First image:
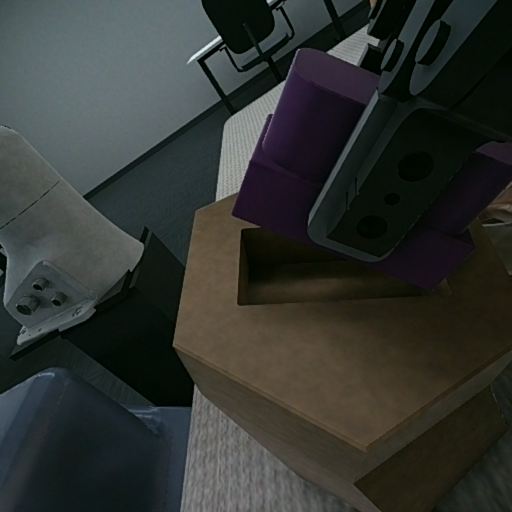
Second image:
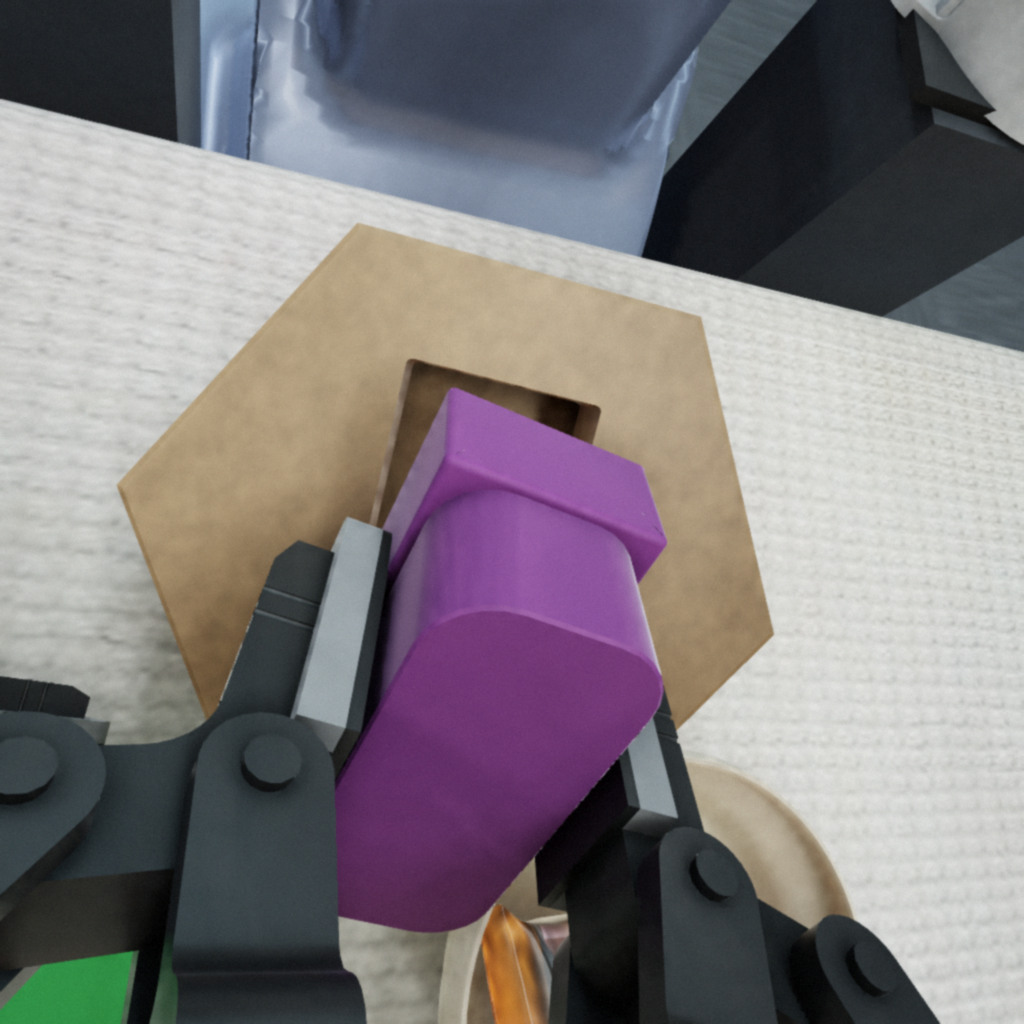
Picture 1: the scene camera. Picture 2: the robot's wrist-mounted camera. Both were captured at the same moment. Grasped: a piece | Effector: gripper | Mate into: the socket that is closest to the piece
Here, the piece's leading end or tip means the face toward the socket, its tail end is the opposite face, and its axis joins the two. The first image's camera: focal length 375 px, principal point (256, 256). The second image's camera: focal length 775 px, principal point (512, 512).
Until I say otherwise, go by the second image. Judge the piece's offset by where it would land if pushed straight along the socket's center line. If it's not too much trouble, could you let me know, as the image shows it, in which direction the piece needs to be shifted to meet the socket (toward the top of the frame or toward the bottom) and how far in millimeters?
Toward the bottom of the frame, 0.7 mm

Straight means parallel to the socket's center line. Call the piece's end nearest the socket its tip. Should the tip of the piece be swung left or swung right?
It should be swung left.

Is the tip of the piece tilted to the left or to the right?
The tip is tilted to the right.

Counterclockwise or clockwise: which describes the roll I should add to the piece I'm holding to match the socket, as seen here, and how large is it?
Counterclockwise, 10°.

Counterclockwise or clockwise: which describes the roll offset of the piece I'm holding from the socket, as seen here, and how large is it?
Clockwise, 10°.

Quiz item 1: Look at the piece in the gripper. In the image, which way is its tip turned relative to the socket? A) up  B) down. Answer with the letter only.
A
